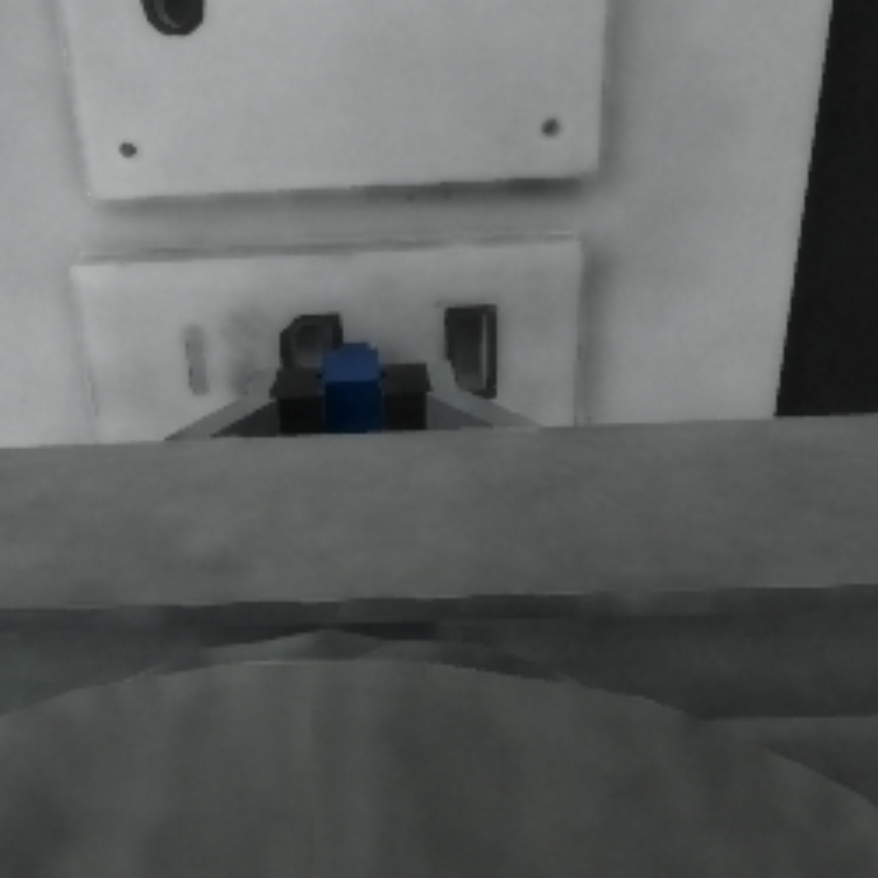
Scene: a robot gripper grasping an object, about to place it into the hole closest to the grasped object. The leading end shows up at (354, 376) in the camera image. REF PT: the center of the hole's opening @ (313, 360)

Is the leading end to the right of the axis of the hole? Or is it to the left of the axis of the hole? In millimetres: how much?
9.9 mm right

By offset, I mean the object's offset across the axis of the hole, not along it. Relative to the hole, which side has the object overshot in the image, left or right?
Right

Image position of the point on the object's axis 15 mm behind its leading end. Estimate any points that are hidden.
(354, 403)

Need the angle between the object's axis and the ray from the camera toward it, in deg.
23

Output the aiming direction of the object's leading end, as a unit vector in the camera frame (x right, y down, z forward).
[0.03, -0.31, 0.95]

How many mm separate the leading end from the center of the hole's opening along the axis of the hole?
3.5 mm

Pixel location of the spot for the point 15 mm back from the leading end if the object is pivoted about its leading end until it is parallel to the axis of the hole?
(353, 405)

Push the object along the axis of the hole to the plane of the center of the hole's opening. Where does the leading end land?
(354, 369)

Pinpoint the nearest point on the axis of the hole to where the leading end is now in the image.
(312, 366)
